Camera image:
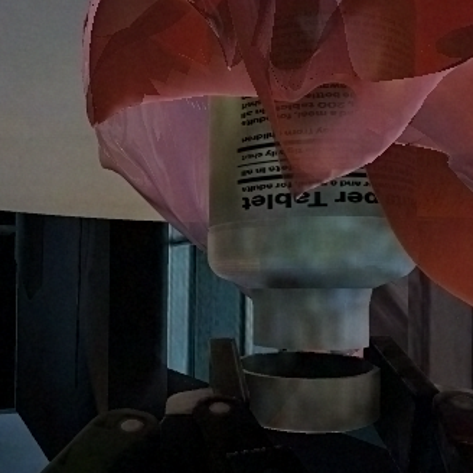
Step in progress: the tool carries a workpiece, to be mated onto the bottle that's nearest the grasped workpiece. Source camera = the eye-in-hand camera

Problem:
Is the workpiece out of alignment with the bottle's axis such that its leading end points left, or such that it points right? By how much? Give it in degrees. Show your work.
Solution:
Leading end at [303, 363]
10 mm back along its center line: [303, 400]
If it were straight, that would be at [304, 401]
The difference has a component of 0.1 px left
At about 3.79 px/mm, that's 0.1 / 3.79 = 0.0 mm
Its back end leans asin(0.0 / 10) = 0° that way
Final answer: 0°
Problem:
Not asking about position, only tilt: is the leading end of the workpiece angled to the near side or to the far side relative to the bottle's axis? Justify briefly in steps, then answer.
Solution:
Leading end at [303, 363]
10 mm back along its center line: [303, 400]
If it were straight, that would be at [304, 401]
The difference has a component of 0.5 px to the far side
At about 0.7 px/mm, that's 0.5 / 0.7 = 0.7 mm
Its back end leans asin(0.7 / 10) = 4° that way, so its leading end points to the near side
Final answer: near side
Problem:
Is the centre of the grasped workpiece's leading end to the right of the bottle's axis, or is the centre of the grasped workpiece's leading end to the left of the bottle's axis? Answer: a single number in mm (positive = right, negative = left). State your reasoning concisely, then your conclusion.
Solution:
Leading end at [303, 363], bottle at [310, 344]
Gap along the axis ≈ 5.0 mm
Pushed straight on, it lands at [303, 345]
Its miss has a component of 6.4 px left
Scale that way ≈ 3.77 px/mm
Offset = 6.4 / 3.77 = 1.7 mm
Final answer: -1.7
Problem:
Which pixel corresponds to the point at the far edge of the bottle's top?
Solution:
[309, 339]
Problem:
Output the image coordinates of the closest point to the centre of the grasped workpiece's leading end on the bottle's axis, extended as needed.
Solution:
[310, 362]
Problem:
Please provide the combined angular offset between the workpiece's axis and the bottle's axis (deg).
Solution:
4
